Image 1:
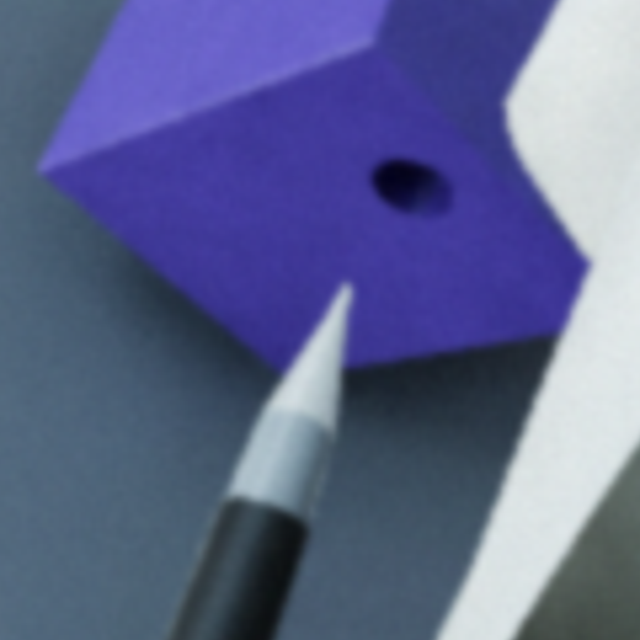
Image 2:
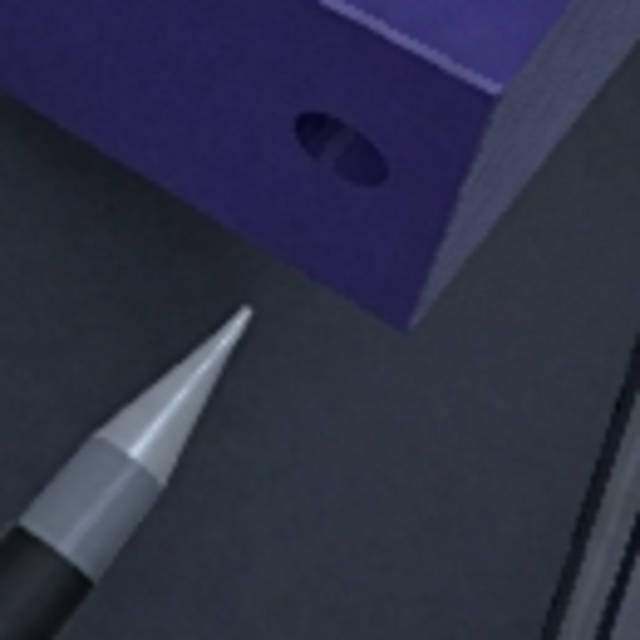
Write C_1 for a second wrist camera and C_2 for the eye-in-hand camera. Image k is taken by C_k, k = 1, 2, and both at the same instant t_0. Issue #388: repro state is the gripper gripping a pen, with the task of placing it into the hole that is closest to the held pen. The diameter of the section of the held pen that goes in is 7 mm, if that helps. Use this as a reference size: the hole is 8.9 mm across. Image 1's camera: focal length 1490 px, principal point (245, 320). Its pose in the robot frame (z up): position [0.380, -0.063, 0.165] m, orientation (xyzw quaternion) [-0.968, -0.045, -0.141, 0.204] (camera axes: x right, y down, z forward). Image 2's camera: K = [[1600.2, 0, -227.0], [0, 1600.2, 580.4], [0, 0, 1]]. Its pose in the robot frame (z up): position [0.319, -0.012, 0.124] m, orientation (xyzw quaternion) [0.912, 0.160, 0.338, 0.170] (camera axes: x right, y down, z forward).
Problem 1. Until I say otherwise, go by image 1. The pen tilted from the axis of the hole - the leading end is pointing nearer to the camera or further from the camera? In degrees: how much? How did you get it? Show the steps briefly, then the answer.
If it were straight, the pen would be seen about 59° from end-on
It's seen about 61° from end-on
Its back end leans 61 - 59 = 2° further from the camera, so its leading end points nearer to the camera
Answer: 2 deg nearer

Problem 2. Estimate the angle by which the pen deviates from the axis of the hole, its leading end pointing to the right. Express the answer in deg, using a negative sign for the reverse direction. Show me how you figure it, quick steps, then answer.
Leading end at (348, 287)
30 mm back along its center line: (241, 583)
If it were straight, that would be at (236, 578)
The difference has a component of 6.1 px to the right
At about 12.02 px/mm, that's 6.1 / 12.02 = 0.5 mm
Its back end leans asin(0.5 / 30) = 1° that way, so its leading end points to the left
Answer: -1

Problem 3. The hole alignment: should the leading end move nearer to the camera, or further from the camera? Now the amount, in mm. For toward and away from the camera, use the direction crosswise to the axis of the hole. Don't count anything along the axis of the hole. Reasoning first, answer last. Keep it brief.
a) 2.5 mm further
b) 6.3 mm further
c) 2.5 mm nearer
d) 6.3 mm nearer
Image 1: leading end at (348, 287), hole at (413, 189)
Image 2: leading end at (248, 309), hole at (340, 150)
Let g be the gap along the axis, d the offset away from image 1's camera, and s the offset to the right in image 1
s ≈ -2.6 mm
In image 1 it looks 10.5 mm out along the axis: 0.82 g + 0.57 d + 0.01 s = 10.5
In image 2 it looks 2.0 mm across the axis (right is positive): -0.64 d + 0.77 s = 2.0
Solving: g = 17.2 mm, d = -6.3 mm
Answer: b

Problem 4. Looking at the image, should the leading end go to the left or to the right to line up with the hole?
Right

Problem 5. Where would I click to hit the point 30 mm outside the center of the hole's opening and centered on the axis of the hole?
(319, 441)

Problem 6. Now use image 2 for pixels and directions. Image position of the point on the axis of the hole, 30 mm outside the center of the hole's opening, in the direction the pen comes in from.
(113, 439)

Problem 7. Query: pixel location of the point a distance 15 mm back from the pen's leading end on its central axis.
(126, 463)

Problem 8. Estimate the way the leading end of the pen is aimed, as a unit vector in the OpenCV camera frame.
[0.62, -0.78, -0.01]

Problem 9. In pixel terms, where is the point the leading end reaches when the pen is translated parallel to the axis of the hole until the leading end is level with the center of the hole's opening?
(385, 135)

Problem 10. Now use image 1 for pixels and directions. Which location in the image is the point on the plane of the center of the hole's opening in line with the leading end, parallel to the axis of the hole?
(402, 145)
